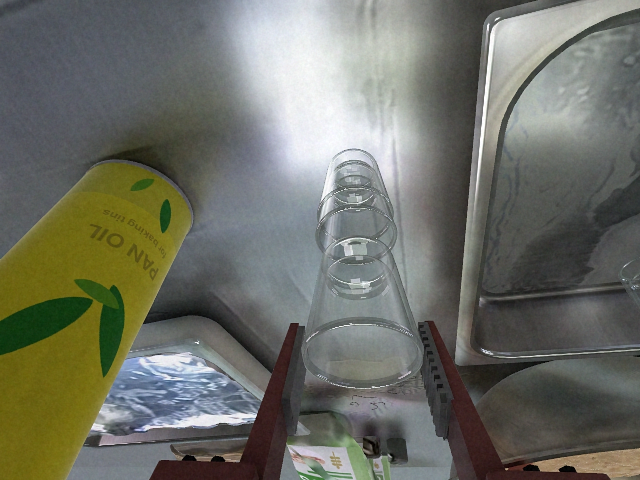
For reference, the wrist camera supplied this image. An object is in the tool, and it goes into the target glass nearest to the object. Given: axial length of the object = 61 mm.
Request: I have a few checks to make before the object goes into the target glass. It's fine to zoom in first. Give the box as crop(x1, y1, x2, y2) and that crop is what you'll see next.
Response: crop(230, 80, 550, 400)
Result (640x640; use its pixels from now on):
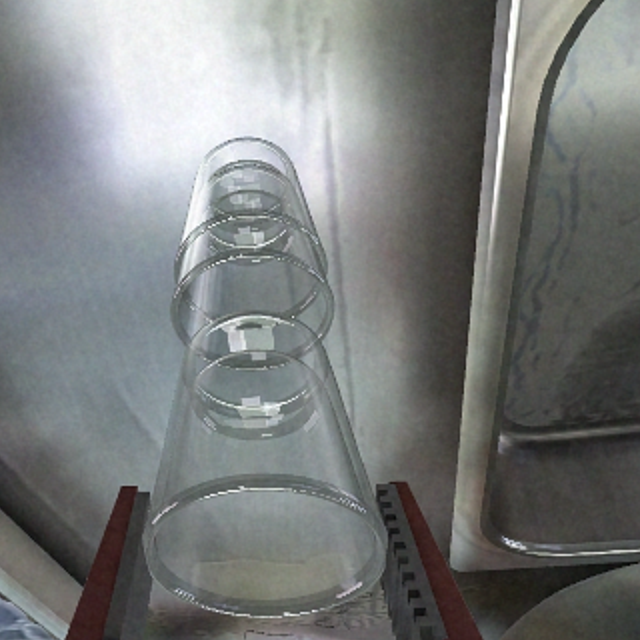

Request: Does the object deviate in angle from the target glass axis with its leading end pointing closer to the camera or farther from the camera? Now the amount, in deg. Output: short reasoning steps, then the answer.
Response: If it were straight, the object would be seen about 48° from end-on
It's seen about 43° from end-on
Its back end leans 48 - 43 = 5° closer to the camera, so its leading end points farther from the camera
Answer: farther, 5°

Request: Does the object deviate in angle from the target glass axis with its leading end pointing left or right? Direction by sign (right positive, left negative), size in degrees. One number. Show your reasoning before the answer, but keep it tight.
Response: Leading end at (253,363)
50 mm back along its center line: (262,517)
If it were straight, that would be at (261,527)
The difference has a component of 1.5 px right
At about 4.5 px/mm, that's 1.5 / 4.5 = 0.3 mm
Its back end leans asin(0.3 / 50) = 0° that way
Answer: 0

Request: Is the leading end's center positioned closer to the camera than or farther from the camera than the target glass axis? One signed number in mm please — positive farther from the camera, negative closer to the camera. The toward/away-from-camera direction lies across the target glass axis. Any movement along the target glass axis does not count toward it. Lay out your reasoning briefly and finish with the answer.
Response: Leading end at (253,363), target glass at (251,317)
Gap along the axis ≈ 26.5 mm
Pushed straight in, it lands at (250,299)
Its miss has a component of 18.4 px closer to the camera
Scale that way ≈ 2.33 px/mm
Offset = 18.4 / 2.33 = 7.9 mm
Answer: -7.9
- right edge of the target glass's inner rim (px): (328,314)
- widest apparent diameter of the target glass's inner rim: 152 px
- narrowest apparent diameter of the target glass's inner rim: 109 px
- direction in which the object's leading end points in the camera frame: [0.05, -0.64, 0.77]
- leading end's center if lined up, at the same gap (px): (254,381)
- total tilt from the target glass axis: 5°
